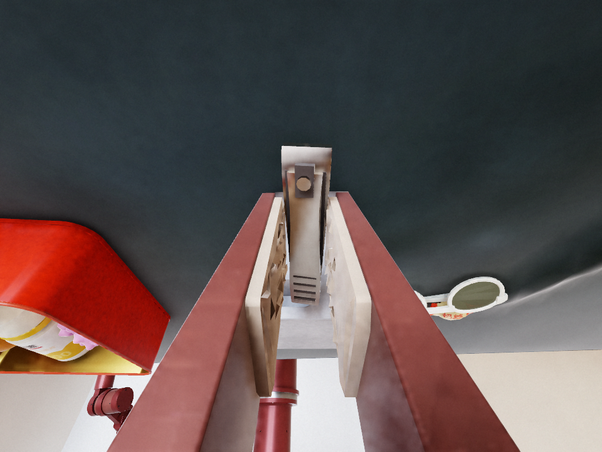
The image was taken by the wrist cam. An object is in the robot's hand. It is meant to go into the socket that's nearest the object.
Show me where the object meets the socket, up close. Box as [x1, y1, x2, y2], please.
[200, 180, 380, 360]
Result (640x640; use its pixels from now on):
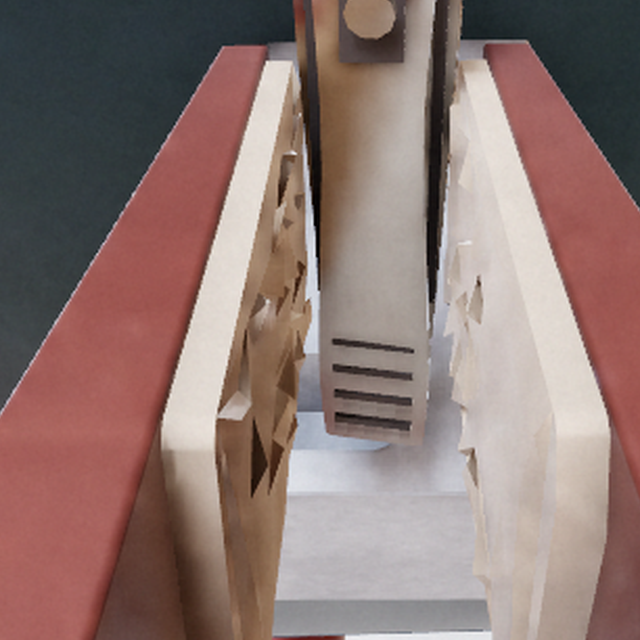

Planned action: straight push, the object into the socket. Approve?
No. Tilt the object's tail end 12° to the near side, pivoting on its leading end. Twist it 8° counterclockwise, as seen from its tail end. Shift the object 5.3 mm left and 8.2 mm to the far side. Then guide it straight in.

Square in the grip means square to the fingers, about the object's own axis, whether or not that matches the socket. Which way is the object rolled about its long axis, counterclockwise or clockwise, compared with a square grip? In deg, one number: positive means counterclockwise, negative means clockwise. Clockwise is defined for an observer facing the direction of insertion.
-9

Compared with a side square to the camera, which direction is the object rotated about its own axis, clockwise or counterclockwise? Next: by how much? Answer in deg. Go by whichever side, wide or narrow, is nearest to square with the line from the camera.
8° clockwise
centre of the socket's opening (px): (326, 399)
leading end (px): (377, 422)
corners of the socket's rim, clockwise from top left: (264, 353), (391, 352), (394, 450), (256, 450)
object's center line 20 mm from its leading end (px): (377, 277)
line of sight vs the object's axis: 37°
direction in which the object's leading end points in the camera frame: [0.01, 0.80, 0.60]
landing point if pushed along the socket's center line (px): (378, 465)
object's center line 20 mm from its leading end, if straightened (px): (376, 316)
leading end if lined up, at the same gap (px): (321, 352)
